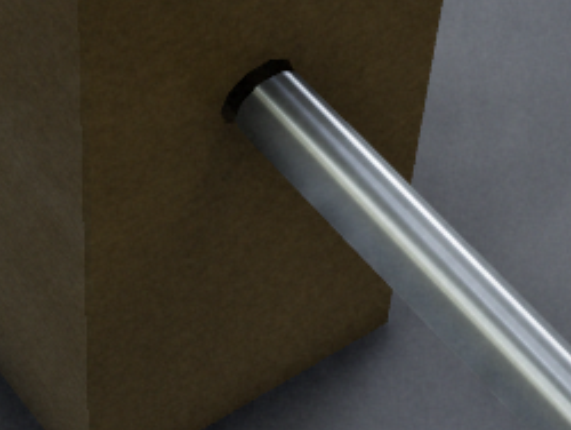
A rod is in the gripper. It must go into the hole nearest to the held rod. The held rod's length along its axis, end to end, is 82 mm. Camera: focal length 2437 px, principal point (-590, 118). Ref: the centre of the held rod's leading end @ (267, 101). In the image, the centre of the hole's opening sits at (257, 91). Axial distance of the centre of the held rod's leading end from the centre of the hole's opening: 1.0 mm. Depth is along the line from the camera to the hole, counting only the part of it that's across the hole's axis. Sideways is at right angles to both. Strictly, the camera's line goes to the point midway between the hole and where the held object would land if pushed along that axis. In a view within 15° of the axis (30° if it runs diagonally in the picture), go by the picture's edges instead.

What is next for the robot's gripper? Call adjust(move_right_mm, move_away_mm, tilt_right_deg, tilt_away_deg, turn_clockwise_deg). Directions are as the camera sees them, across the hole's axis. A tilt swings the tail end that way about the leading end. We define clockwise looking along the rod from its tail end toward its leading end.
adjust(-0.1, -0.4, -1, 1, 0)
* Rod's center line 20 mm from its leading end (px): (456, 293)
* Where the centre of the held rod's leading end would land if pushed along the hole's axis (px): (259, 92)
